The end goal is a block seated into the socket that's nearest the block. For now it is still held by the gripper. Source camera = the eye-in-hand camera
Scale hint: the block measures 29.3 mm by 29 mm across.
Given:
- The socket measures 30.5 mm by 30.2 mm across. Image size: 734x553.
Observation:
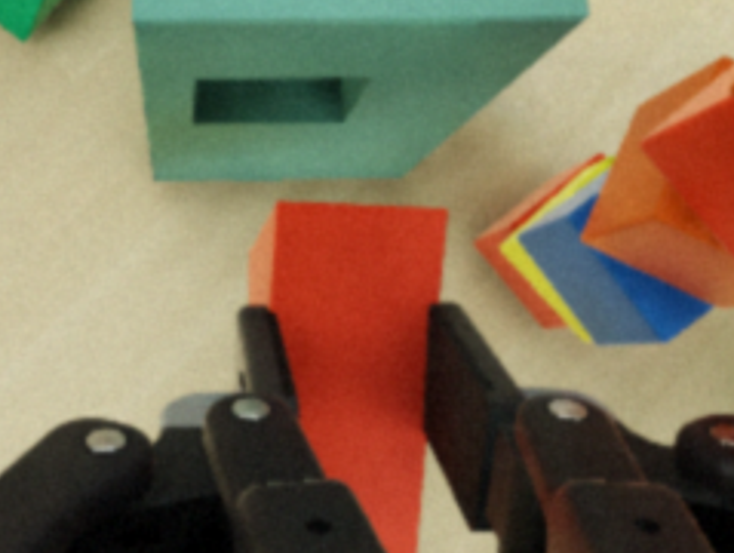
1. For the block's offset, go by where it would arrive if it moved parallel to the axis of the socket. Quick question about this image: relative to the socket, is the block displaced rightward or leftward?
It's displaced rightward.
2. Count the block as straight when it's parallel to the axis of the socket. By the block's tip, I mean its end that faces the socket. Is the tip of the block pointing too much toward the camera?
No
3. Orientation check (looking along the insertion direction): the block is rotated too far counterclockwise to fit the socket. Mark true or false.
False
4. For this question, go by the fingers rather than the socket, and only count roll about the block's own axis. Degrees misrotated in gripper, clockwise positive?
+5°
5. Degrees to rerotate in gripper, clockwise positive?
-5°
